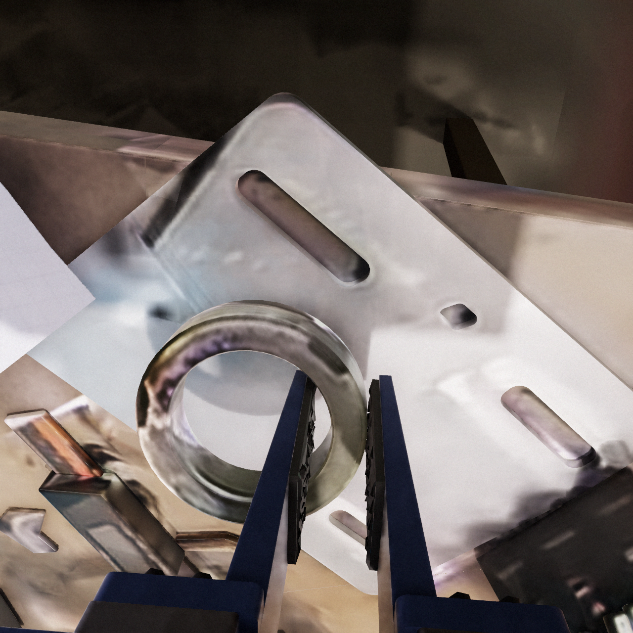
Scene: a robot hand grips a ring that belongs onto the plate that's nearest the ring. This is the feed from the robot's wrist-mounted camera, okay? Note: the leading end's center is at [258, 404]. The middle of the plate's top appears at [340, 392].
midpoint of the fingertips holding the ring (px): [341, 412]
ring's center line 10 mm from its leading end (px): [252, 419]
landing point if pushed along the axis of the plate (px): [274, 353]
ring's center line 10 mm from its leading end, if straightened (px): [251, 425]
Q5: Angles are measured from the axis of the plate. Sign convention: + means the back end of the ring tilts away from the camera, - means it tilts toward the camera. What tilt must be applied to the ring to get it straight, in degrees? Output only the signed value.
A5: +12
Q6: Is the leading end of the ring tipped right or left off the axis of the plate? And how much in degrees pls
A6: 0°
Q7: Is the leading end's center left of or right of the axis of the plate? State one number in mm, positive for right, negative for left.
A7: -26.3
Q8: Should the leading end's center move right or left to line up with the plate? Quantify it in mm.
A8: 26.3 mm right
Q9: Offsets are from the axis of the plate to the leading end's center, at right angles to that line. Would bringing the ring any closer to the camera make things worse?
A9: Yes
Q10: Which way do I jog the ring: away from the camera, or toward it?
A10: away
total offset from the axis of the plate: 28.3 mm
